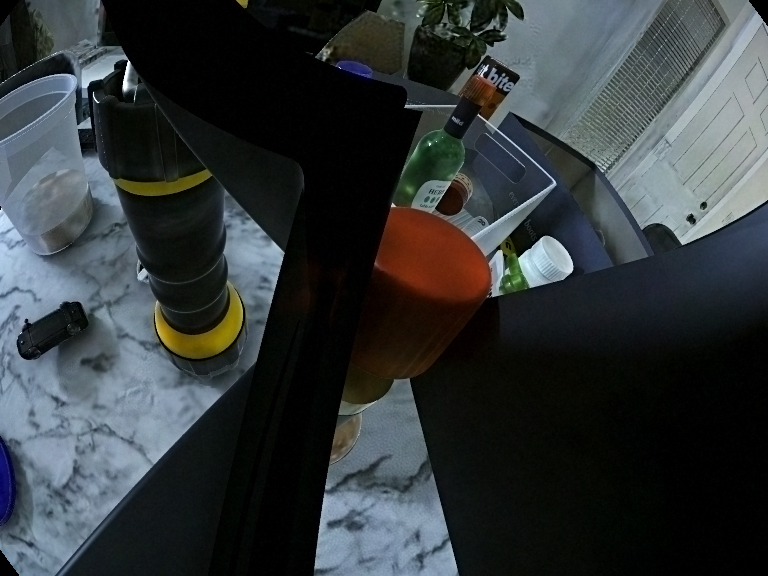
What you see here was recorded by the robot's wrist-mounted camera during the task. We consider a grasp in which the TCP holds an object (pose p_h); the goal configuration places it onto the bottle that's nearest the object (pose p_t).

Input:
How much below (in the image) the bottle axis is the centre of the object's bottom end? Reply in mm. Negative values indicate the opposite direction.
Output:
-1.5
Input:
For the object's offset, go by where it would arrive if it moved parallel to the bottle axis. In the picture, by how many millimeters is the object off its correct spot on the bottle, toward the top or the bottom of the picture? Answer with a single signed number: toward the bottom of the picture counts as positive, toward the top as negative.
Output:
-1.5 mm
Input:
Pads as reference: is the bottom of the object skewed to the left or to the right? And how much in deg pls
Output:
1° left
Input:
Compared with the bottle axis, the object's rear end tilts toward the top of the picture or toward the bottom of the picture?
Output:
Up
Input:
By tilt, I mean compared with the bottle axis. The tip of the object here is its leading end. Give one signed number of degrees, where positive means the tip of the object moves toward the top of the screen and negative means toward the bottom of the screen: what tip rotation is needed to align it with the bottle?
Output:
10
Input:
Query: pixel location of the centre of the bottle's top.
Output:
(357, 364)
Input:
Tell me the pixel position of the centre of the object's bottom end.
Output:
(386, 328)
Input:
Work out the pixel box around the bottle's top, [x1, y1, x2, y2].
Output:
[316, 328, 395, 404]
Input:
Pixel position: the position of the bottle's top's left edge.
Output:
(316, 358)
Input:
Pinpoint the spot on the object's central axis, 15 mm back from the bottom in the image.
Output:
(415, 276)
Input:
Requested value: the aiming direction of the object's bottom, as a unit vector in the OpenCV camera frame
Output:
[-0.33, 0.67, 0.67]
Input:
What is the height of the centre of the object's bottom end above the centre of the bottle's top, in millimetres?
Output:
18.7
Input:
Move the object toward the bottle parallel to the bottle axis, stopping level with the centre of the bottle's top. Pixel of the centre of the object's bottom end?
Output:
(359, 359)
